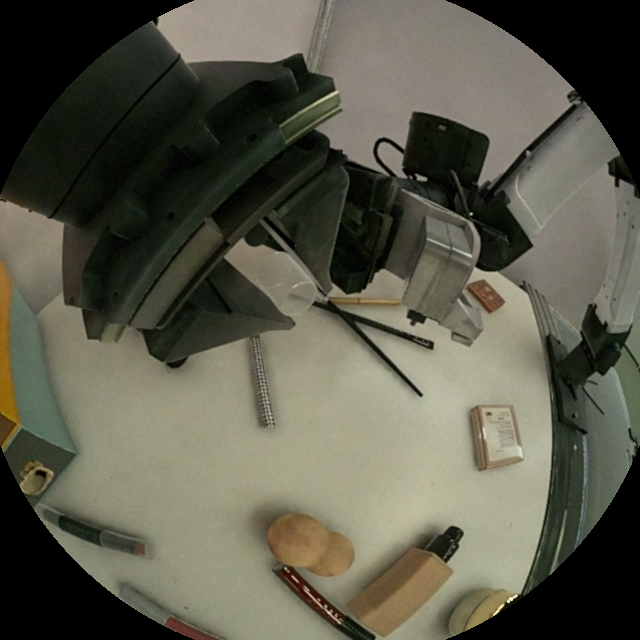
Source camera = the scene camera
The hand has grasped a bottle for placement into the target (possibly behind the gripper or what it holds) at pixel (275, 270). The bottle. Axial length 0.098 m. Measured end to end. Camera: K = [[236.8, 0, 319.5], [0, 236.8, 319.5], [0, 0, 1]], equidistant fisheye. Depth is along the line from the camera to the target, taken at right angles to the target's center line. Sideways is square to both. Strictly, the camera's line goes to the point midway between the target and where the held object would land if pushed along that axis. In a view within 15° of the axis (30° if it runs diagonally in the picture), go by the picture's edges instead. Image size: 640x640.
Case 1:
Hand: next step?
Move the bottle 5 mm to the left and 7 mm further from the camera. Then push it straight in.
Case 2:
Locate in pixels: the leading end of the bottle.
x=257, y=235
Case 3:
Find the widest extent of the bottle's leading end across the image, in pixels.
28 px
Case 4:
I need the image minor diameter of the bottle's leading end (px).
22 px
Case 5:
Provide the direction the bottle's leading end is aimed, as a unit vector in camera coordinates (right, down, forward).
[0.57, 0.66, -0.49]
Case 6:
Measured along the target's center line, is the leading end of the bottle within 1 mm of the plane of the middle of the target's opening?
no
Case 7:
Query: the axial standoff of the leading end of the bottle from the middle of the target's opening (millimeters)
25 mm
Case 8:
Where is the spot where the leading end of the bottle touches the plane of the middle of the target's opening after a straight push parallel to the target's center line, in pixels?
x=276, y=256
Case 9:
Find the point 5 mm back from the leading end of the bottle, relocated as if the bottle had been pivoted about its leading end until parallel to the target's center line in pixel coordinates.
x=254, y=232
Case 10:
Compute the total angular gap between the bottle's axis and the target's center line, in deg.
1.3 degrees
